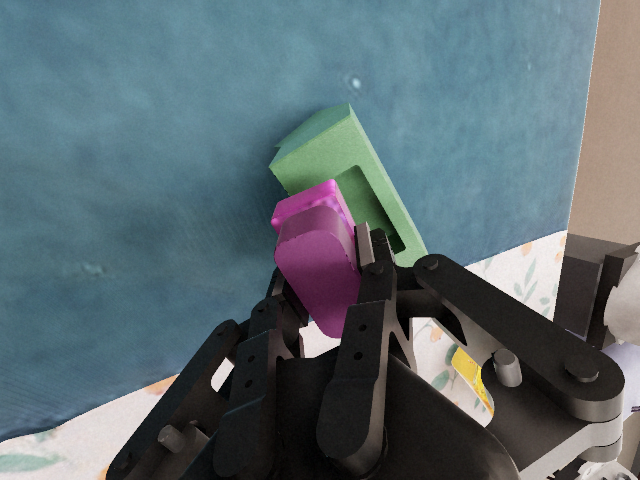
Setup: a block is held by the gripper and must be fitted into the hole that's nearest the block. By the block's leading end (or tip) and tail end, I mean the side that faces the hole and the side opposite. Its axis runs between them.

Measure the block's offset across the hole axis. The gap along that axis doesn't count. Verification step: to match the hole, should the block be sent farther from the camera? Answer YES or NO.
YES
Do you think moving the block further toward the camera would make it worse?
Yes
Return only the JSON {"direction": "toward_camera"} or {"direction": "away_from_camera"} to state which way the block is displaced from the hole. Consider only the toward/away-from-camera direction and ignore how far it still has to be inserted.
{"direction": "toward_camera"}
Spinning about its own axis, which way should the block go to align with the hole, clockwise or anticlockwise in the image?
It should go anticlockwise.
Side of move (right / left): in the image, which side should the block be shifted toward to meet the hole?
Right
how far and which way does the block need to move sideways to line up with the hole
17 mm right
